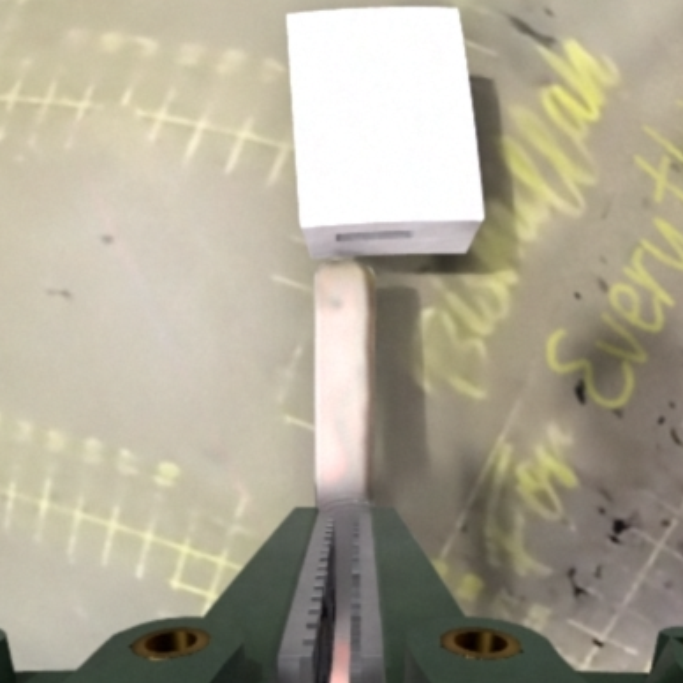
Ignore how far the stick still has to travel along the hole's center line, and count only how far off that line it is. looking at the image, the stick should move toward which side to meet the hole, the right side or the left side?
the right side
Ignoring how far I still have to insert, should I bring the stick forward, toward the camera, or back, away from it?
I should bring it forward.
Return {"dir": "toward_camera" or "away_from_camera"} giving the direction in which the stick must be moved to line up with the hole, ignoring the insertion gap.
{"dir": "toward_camera"}
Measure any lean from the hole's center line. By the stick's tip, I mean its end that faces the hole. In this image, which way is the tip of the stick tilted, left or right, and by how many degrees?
Right, 3.8 degrees
